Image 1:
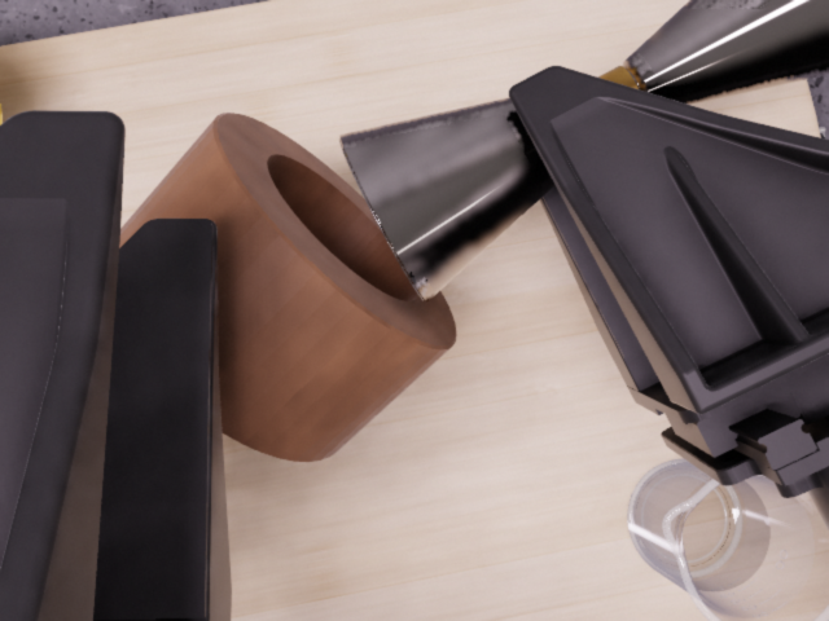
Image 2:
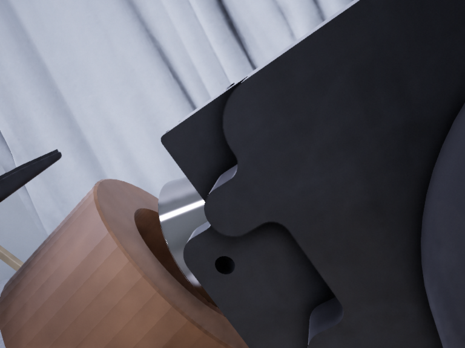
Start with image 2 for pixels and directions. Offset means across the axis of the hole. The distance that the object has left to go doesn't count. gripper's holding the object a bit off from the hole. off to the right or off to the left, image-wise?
to the left
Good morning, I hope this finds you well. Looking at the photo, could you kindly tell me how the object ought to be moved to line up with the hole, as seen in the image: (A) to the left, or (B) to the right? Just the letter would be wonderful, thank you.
B
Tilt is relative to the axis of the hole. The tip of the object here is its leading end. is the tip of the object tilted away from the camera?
yes
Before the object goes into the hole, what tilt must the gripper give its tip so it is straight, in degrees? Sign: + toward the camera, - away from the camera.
+13°
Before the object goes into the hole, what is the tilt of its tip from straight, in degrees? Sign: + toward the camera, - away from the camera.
-13°
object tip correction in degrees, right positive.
14
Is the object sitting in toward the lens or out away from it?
in
